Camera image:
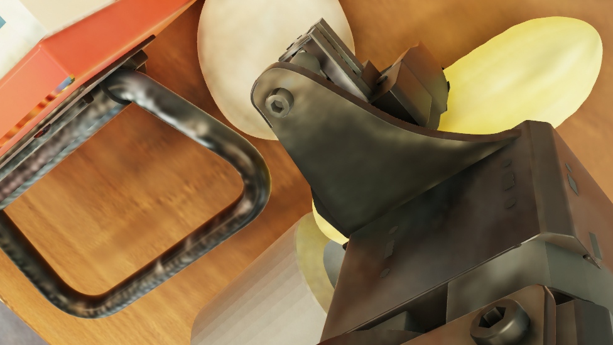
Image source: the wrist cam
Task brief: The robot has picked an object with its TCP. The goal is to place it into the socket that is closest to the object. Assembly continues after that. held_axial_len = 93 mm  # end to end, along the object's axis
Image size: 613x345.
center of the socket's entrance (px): (362, 280)
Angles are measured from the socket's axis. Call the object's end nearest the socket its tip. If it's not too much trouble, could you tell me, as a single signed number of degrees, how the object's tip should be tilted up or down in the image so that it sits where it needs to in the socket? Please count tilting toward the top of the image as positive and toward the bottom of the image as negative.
-5°
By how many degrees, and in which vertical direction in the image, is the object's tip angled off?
5° up
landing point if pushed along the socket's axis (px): (319, 229)
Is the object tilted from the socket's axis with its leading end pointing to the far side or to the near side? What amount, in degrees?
0°
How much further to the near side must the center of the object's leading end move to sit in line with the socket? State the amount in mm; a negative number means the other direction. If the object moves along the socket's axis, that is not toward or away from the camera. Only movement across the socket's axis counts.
-0.5
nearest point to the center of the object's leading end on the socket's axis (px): (366, 277)
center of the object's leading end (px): (323, 226)
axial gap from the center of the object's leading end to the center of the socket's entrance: 1.8 mm
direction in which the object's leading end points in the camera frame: [-0.70, 0.54, 0.47]
